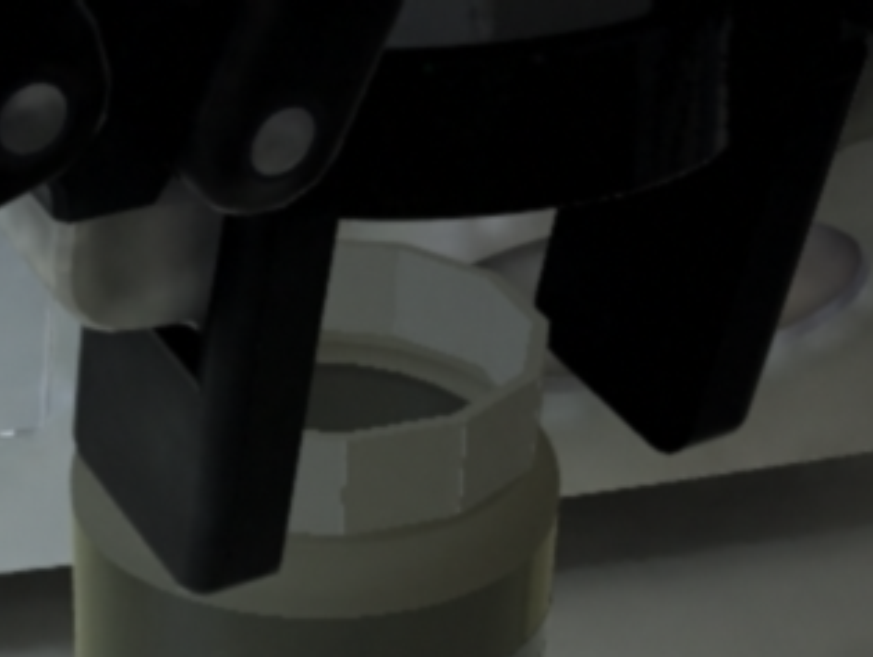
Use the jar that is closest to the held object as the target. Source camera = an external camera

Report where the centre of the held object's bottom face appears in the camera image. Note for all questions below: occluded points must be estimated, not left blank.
[436, 131]
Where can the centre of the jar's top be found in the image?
[316, 330]
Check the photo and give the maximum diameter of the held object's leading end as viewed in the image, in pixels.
594
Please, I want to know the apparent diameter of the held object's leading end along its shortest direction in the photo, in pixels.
162
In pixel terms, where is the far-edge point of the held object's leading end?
[436, 58]
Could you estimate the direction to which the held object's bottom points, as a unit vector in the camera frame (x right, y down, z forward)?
[0.09, 0.88, 0.46]
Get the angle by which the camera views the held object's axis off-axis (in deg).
74.3
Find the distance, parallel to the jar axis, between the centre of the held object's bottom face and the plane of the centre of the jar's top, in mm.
20.6 mm
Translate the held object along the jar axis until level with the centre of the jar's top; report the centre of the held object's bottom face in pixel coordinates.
[422, 372]
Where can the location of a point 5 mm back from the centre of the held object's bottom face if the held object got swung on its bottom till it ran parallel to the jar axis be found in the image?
[440, 68]
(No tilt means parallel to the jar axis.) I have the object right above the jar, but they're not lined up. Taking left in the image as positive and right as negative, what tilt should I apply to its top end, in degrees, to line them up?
-3.7°
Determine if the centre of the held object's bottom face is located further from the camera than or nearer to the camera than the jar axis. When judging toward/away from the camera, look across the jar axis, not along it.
nearer
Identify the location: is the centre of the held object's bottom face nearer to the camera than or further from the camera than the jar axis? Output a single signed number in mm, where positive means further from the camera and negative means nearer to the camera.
-7.3
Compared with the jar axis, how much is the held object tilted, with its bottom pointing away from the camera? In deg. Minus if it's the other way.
-6.0
